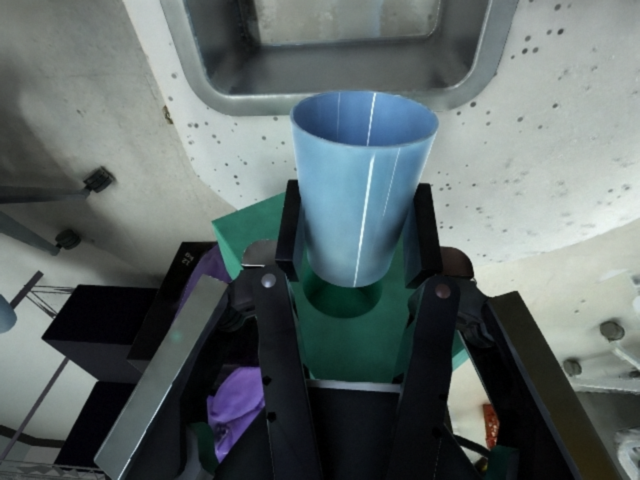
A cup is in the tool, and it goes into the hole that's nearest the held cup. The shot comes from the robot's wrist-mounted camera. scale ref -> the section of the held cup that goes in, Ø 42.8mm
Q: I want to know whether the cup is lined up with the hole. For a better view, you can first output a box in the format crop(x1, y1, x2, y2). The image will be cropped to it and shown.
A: crop(190, 50, 560, 420)
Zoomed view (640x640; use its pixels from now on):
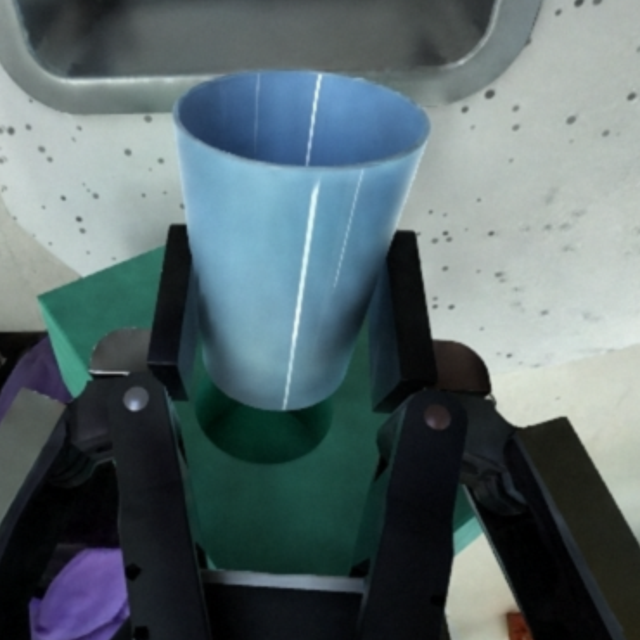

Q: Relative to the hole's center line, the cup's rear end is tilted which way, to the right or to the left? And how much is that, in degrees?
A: 1 degree left

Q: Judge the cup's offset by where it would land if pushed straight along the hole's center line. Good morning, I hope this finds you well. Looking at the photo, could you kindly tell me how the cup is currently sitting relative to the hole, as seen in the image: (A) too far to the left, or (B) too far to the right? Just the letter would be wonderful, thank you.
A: B

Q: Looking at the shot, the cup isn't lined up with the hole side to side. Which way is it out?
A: Right

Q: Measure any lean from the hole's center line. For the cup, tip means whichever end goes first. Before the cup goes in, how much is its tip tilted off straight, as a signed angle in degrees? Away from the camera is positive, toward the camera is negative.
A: -5°

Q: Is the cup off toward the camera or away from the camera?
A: toward the camera

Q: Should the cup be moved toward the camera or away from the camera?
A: away from the camera

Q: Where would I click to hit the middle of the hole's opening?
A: (263, 402)

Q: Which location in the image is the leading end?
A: (274, 357)

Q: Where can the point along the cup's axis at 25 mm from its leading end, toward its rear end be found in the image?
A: (282, 283)

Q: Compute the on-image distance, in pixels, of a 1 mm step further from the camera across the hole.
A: 2.6

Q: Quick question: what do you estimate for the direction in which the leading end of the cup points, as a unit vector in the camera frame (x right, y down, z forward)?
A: [-0.01, 0.75, 0.67]

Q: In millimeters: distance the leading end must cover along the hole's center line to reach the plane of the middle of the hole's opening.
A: 31 mm

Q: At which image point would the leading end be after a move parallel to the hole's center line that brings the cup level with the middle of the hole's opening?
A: (266, 422)

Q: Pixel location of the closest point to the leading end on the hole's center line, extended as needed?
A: (270, 336)
